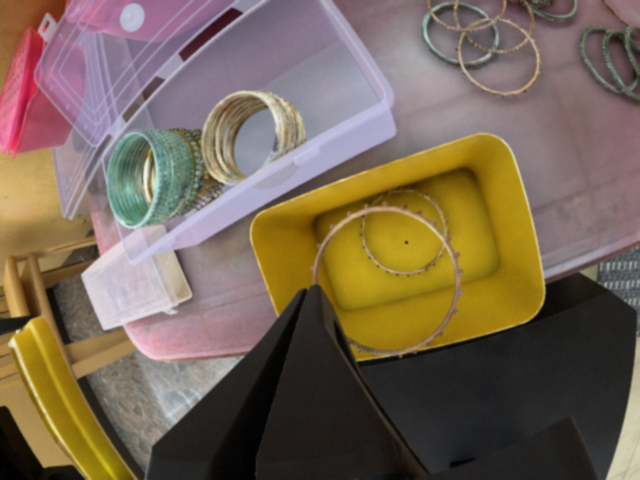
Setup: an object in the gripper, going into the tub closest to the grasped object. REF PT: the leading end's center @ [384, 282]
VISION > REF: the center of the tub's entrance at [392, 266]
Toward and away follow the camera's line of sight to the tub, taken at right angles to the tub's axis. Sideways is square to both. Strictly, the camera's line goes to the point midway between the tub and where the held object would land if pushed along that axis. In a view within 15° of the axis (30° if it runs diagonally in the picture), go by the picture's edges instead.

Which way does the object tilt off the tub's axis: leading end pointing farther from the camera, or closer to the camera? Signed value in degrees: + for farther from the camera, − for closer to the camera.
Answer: +6
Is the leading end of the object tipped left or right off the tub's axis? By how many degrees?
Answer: 5° right
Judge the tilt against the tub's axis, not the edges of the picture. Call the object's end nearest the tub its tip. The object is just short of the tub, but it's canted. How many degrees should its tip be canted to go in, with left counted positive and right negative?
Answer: +5°
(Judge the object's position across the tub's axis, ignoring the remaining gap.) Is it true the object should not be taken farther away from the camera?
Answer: Yes
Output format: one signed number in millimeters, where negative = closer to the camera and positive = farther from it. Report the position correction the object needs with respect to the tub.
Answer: -1.7
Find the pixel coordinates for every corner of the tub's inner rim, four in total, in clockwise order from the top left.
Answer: [247, 220], [501, 128], [544, 313], [298, 364]
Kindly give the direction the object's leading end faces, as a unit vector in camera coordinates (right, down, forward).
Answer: [0.40, -0.01, 0.92]
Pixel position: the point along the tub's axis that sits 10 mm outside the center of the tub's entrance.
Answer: [388, 272]
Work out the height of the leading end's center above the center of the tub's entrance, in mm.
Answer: 18.8
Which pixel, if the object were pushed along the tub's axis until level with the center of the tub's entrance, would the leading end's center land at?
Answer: [390, 270]
